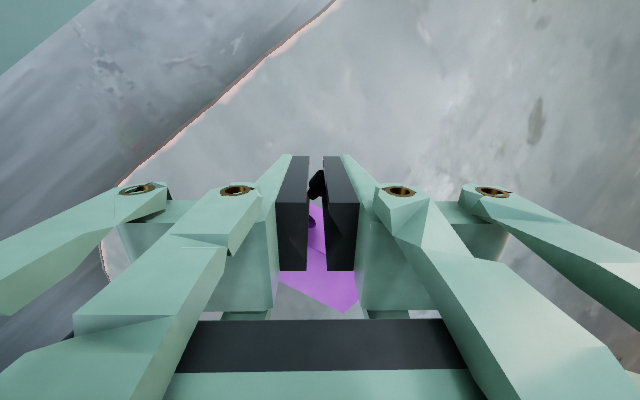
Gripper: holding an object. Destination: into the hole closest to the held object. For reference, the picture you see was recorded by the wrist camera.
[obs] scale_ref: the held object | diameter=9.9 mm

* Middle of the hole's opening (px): (306, 220)
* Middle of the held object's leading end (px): (311, 195)
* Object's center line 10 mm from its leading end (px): (321, 183)
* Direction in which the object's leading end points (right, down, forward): [-0.49, 0.50, 0.71]
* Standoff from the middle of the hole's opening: 13 mm
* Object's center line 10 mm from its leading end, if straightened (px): (321, 179)
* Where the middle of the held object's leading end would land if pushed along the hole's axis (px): (298, 214)

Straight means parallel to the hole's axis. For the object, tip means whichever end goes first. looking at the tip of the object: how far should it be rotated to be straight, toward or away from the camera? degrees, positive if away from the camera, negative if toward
-19°

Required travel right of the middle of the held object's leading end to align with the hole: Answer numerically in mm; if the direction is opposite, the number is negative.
5

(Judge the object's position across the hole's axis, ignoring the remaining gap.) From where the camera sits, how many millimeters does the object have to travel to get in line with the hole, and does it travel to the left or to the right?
5 mm, to the right
